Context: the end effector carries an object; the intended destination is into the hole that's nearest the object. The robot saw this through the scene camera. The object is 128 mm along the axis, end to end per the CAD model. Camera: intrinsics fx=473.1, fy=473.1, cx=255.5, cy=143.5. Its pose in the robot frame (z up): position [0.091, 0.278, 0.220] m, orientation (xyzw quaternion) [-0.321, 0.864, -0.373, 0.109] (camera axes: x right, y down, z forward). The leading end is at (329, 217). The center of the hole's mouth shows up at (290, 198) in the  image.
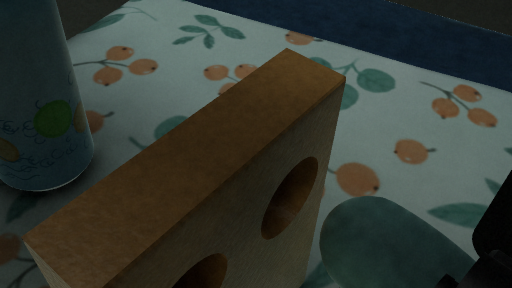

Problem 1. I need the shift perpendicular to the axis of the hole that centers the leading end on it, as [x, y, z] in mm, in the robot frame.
[0.0, 1.0, -1.9]
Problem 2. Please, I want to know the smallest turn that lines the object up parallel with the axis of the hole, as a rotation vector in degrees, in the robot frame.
[0, -3, 6]
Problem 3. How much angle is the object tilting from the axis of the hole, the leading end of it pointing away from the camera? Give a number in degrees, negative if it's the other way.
6
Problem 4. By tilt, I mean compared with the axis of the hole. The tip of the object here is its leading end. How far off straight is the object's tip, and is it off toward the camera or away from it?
6°, away from the camera
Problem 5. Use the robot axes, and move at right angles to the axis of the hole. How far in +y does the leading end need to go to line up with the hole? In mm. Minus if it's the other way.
1.0
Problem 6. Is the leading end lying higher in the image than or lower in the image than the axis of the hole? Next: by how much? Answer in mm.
1.9 mm higher
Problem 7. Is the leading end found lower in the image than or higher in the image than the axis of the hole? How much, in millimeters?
1.9 mm higher
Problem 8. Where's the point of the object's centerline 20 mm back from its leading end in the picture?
(380, 254)
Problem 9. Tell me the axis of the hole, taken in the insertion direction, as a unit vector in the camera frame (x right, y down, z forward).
[-0.77, -0.47, 0.43]
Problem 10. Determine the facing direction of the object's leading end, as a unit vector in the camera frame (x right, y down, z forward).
[-0.70, -0.49, 0.53]
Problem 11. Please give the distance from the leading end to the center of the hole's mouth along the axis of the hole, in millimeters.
14.8
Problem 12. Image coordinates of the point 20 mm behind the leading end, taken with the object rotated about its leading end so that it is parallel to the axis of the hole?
(383, 252)
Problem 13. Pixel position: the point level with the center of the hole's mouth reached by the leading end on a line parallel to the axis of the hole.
(293, 193)
